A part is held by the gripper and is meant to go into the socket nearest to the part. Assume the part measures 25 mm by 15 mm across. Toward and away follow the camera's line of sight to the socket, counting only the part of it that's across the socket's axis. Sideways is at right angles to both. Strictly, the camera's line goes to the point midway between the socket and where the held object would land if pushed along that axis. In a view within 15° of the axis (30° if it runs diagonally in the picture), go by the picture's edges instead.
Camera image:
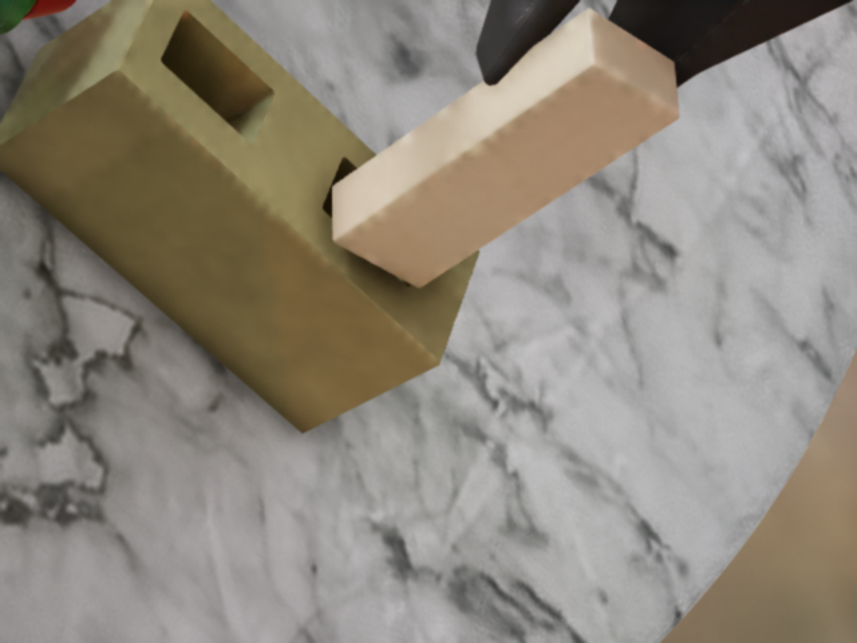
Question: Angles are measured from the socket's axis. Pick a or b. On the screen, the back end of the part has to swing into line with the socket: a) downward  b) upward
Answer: a

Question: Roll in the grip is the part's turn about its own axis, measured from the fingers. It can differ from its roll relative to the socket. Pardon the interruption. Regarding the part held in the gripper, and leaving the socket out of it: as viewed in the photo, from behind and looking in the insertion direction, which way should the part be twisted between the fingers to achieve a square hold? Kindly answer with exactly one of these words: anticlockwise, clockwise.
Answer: clockwise

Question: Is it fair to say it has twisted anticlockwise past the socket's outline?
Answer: Yes

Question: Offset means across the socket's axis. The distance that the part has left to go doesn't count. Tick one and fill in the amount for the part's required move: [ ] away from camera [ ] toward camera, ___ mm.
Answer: Away from camera, 6 mm

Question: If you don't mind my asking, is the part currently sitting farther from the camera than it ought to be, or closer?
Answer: closer

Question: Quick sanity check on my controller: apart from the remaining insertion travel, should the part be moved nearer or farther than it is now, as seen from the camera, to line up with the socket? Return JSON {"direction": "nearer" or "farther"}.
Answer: {"direction": "farther"}

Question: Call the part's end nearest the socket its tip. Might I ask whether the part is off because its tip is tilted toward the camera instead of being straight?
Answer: Yes

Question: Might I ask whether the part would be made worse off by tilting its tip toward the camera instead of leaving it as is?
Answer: Yes

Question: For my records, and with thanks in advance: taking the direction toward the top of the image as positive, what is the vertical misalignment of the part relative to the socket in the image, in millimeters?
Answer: -3 mm

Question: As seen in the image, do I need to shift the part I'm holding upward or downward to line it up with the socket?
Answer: upward

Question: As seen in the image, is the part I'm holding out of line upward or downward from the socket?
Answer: downward
